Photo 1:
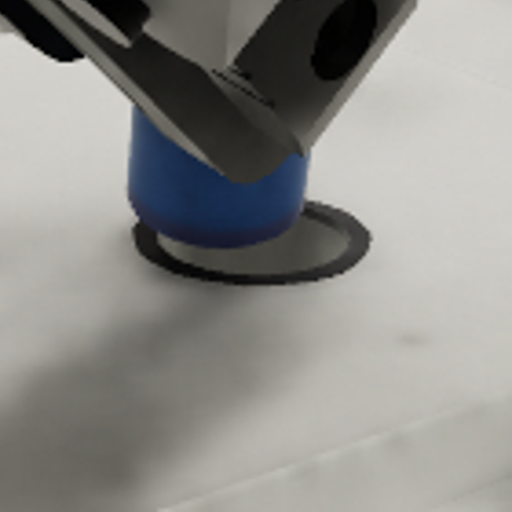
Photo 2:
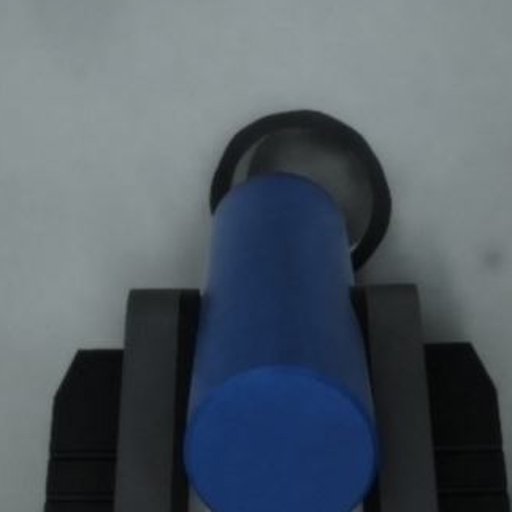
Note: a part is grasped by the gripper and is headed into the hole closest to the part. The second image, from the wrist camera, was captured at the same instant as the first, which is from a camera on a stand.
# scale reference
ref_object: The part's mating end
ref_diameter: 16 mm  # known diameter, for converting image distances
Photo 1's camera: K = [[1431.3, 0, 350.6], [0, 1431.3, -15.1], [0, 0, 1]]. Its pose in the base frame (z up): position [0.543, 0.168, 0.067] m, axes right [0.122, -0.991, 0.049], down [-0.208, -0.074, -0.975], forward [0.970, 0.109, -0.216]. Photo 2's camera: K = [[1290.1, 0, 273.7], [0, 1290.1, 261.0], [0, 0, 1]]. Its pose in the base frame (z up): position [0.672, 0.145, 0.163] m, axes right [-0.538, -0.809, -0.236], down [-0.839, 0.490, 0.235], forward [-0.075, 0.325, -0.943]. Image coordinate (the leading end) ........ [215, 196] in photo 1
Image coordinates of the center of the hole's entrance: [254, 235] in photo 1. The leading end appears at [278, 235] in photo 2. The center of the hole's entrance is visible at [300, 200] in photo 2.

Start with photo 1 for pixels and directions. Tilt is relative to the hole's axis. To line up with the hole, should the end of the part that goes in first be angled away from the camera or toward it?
toward
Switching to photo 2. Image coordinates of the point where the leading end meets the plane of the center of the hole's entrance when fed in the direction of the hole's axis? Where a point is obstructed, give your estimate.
[286, 227]
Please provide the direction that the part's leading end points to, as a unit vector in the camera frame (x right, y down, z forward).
[0.00, -0.38, 0.93]
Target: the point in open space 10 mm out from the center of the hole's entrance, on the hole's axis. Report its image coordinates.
[280, 217]
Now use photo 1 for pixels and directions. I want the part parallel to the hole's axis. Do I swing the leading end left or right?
Right
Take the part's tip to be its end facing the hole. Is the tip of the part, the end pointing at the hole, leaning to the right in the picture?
No
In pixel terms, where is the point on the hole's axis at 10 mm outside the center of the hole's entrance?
[258, 131]
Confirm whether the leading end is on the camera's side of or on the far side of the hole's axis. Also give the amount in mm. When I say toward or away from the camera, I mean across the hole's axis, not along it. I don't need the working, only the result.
Camera's side, 1 mm
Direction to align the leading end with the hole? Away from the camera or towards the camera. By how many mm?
Away, 1 mm
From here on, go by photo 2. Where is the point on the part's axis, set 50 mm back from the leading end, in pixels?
[278, 455]
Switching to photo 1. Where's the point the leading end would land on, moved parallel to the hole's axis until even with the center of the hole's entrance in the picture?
[214, 240]
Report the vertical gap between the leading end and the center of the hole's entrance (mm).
4 mm
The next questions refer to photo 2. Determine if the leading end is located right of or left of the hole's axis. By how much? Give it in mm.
Left, 2 mm
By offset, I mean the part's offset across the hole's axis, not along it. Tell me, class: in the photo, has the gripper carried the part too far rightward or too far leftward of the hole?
It has carried it too far leftward.
